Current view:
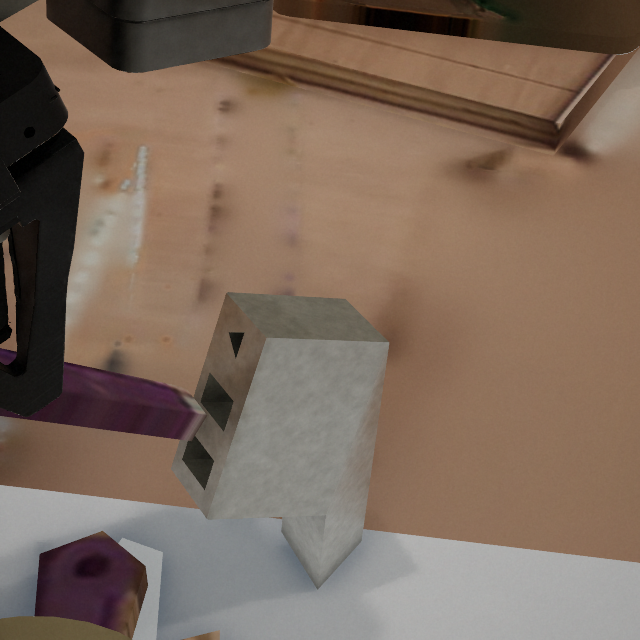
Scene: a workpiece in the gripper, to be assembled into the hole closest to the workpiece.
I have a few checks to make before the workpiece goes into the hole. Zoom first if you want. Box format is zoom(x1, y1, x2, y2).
zoom(0, 270, 280, 550)
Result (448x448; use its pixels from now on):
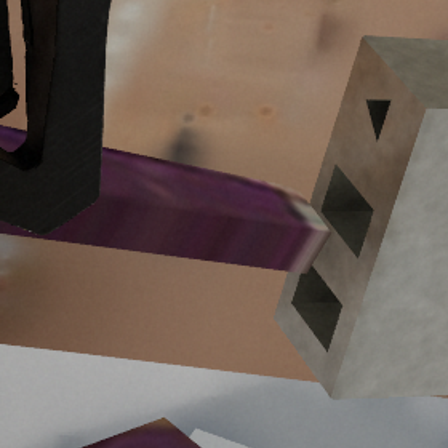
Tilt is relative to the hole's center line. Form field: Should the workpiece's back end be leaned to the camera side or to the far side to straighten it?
The back end should be leaned 13° to the far side.
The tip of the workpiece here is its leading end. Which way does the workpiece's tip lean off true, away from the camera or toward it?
Away
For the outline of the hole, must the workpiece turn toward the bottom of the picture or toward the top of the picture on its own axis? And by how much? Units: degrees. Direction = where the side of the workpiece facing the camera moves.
up, 3 degrees
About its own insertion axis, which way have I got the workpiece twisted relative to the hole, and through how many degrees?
Clockwise, through 3 degrees.
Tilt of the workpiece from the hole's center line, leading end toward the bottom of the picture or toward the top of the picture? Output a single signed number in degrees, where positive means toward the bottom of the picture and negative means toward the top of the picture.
7
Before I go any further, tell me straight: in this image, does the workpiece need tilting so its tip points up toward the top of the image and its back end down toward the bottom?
Yes
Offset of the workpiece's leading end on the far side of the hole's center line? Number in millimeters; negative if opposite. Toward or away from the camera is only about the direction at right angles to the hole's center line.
4
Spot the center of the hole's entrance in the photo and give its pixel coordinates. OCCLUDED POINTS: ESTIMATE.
[346, 210]
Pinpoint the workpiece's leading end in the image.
[303, 230]
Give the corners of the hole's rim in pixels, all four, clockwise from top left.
[335, 163], [374, 210], [358, 259], [320, 211]
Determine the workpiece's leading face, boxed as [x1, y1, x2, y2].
[272, 187, 335, 274]
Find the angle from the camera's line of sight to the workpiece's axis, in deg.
48 degrees
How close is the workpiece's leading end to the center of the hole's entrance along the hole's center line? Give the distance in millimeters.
6 mm
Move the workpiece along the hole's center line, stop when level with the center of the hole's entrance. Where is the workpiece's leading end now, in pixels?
[334, 230]
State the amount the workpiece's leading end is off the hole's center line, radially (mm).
6 mm
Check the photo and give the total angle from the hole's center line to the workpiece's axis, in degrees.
15 degrees
